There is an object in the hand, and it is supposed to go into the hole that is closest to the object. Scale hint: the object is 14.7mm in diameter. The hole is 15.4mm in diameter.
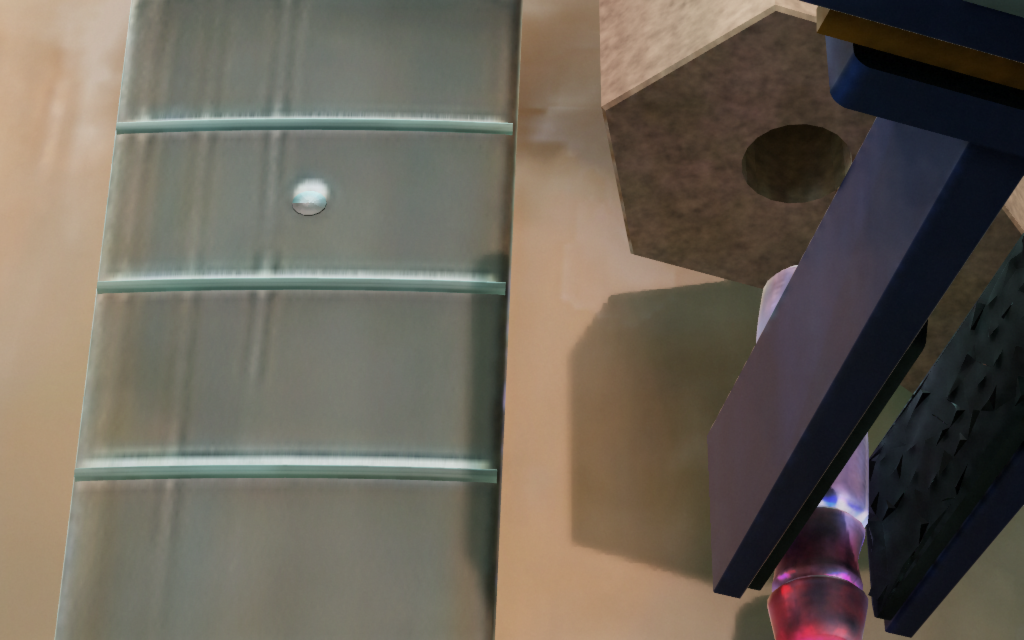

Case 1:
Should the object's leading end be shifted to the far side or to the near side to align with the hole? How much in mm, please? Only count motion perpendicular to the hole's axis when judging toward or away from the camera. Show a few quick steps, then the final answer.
Leading end at (807, 284), hole at (796, 164)
Gap along the axis ≈ 18.6 mm
Pushed straight in, it lands at (799, 189)
Its miss has a component of 25.1 px to the far side
Scale that way ≈ 5.04 px/mm
Offset = 25.1 / 5.04 = 5.0 mm
Final answer: near side, 5.0 mm

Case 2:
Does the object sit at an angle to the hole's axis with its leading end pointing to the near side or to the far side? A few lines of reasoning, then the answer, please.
Leading end at (807, 284)
50 mm back along its center line: (817, 603)
If it were straight, that would be at (831, 573)
The difference has a component of 32.2 px to the far side
At about 4.81 px/mm, that's 32.2 / 4.81 = 6.7 mm
Its back end leans asin(6.7 / 50) = 8° that way, so its leading end points to the near side
Final answer: near side

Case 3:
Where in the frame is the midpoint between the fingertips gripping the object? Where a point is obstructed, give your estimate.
(811, 530)

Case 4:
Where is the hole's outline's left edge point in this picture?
(741, 169)

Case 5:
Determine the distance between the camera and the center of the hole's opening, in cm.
42.4 cm

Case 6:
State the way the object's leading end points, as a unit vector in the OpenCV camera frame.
[0.03, -0.82, 0.57]
